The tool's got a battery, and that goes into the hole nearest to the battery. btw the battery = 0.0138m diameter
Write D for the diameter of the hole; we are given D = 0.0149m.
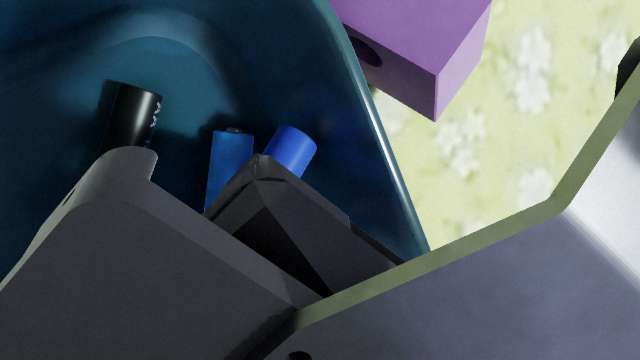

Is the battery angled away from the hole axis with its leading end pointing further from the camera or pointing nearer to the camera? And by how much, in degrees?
11.5° further

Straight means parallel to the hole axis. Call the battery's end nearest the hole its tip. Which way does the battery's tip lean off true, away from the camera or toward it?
Away

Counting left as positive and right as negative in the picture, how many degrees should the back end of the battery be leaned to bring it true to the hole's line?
4.6°

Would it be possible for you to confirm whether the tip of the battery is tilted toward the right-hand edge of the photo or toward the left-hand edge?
It is tilted toward the left-hand edge.
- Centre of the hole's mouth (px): [363, 51]
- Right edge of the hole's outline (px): [381, 66]
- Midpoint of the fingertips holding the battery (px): [266, 185]
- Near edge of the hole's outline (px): [368, 45]
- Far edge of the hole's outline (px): [358, 57]
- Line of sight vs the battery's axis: 69.5°
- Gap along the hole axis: 0.0330 m
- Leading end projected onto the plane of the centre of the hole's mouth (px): [361, 53]
